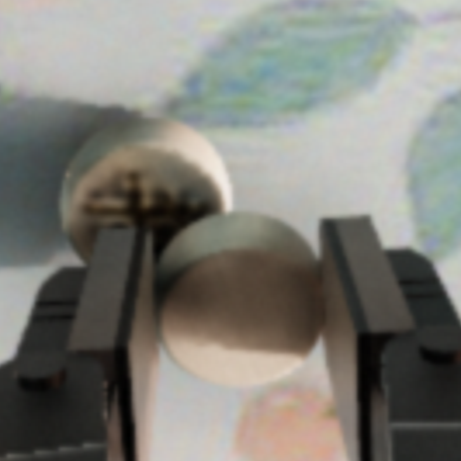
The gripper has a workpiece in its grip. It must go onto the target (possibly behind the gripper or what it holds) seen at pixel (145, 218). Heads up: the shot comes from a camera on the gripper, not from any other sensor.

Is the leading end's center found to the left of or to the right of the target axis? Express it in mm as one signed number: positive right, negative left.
13.6
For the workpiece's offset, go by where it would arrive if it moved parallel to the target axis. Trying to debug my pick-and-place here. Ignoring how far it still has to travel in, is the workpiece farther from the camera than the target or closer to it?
Farther
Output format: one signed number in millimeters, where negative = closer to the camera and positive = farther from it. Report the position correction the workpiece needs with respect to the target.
-8.3
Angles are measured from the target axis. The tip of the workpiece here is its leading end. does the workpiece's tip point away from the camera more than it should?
no
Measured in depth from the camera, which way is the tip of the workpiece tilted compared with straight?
Toward the camera
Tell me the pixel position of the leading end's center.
(238, 278)
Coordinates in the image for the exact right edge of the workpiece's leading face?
(320, 279)
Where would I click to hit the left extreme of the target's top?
(60, 217)
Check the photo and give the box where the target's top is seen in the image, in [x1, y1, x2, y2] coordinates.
[61, 142, 228, 290]
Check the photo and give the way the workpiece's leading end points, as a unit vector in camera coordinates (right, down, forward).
[-0.07, -0.41, 0.91]
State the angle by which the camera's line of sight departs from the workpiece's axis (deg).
35
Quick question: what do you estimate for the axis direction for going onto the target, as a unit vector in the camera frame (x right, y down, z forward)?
[-0.07, -0.35, 0.93]
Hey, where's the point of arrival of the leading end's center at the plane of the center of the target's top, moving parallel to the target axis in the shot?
(237, 270)
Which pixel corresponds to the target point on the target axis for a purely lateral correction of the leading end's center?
(144, 225)
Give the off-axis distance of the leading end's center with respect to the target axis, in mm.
16.0
